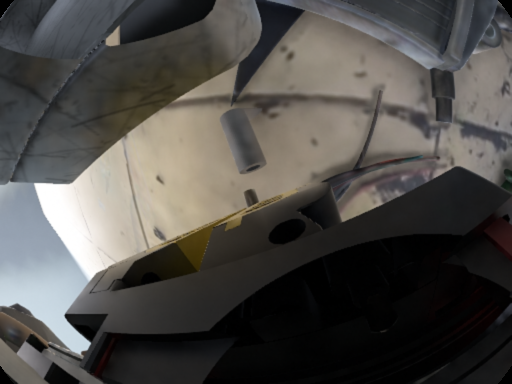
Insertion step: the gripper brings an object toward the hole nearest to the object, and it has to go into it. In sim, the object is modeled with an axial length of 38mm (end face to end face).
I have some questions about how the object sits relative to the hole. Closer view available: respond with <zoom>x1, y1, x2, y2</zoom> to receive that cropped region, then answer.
<zoom>200, 140, 300, 240</zoom>
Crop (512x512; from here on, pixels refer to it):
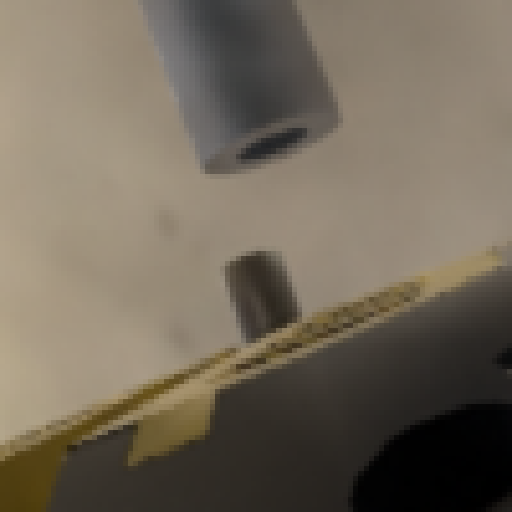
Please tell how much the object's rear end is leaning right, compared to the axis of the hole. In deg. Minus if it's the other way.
-2
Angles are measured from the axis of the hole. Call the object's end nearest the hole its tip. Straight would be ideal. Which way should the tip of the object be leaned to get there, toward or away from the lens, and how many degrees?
Toward the lens, 9°
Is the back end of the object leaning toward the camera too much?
Yes
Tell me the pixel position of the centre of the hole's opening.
(272, 144)
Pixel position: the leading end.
(251, 263)
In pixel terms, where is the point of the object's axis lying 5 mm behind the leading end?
(265, 308)
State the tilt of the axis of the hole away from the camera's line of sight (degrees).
76°
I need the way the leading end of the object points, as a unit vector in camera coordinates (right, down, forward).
[-0.31, -0.90, 0.30]
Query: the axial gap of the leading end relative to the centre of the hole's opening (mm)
10.9 mm
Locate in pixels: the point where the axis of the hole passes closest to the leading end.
(310, 241)
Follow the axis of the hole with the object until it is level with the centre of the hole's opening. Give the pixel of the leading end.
(214, 167)
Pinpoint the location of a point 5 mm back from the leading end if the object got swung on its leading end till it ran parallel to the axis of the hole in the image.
(268, 309)
